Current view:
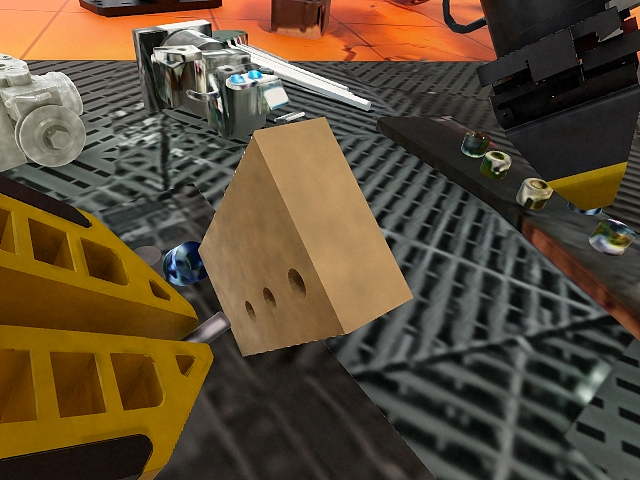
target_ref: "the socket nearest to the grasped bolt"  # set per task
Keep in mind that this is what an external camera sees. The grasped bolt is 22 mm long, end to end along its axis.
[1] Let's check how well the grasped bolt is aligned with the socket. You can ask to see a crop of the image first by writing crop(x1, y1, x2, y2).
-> crop(170, 230, 320, 380)
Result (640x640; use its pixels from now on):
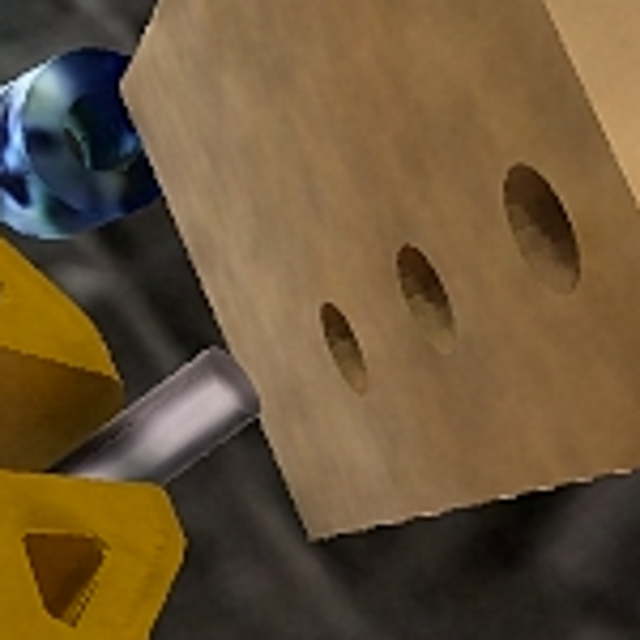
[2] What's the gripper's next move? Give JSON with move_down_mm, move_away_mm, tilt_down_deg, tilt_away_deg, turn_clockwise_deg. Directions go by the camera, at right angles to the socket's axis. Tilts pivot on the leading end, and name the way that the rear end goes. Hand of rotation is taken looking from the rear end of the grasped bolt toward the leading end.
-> {"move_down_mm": 0.1, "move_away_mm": 2.5, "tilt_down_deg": -12, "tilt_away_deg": -32, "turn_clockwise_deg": 0}
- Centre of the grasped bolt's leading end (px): (234, 381)
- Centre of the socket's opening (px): (425, 298)
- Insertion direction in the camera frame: [0.81, -0.31, 0.49]
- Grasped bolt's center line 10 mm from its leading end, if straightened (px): (72, 453)
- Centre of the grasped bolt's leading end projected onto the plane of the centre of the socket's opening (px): (437, 291)
